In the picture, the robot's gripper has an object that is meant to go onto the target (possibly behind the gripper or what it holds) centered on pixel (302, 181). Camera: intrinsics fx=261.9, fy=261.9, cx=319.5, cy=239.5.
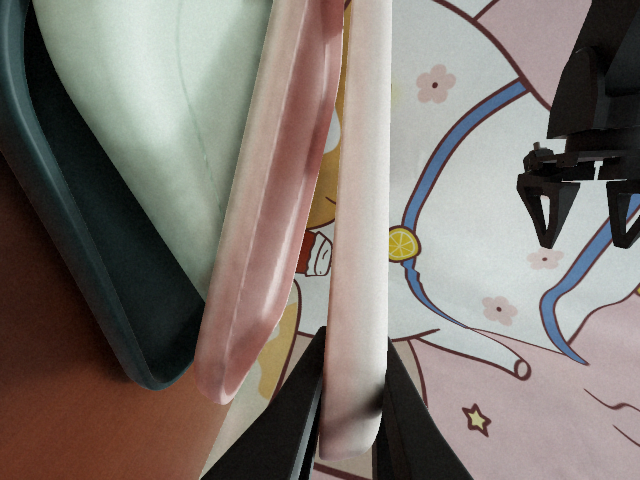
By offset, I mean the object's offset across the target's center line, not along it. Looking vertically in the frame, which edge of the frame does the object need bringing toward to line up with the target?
The bottom edge

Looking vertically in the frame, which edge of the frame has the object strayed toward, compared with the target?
The top edge

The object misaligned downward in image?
No

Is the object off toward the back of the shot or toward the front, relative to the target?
Toward the front

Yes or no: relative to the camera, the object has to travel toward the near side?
No

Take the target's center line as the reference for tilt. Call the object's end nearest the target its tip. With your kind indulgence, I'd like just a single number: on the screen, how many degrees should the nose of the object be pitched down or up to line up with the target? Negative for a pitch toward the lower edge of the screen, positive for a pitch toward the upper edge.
+10°
